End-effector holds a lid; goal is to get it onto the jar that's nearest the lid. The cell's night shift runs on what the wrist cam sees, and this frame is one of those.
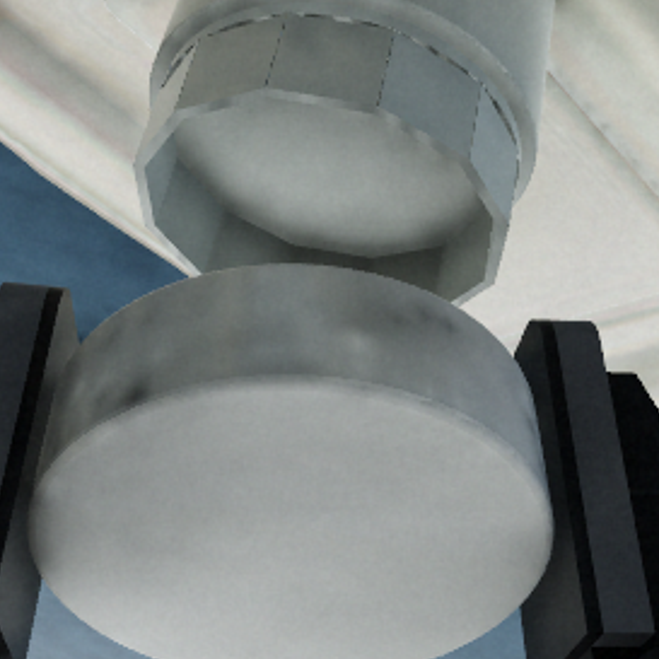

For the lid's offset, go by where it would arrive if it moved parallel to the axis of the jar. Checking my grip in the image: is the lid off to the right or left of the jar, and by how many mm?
Right, 3.0 mm
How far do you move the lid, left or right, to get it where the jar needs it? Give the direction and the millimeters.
3.0 mm left
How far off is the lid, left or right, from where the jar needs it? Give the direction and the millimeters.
3.0 mm right
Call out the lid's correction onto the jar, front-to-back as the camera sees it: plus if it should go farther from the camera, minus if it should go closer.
-1.6 mm
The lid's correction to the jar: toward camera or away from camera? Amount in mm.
Toward camera, 1.6 mm.
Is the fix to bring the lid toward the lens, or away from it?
Toward the lens, 1.6 mm.
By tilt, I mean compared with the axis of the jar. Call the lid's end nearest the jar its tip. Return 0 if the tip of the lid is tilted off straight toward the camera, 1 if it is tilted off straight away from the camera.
1
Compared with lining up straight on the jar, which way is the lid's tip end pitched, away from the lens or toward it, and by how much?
Away from the lens, 14.2°
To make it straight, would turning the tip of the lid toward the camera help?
Yes
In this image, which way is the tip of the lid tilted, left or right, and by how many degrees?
Left, 8.3 degrees
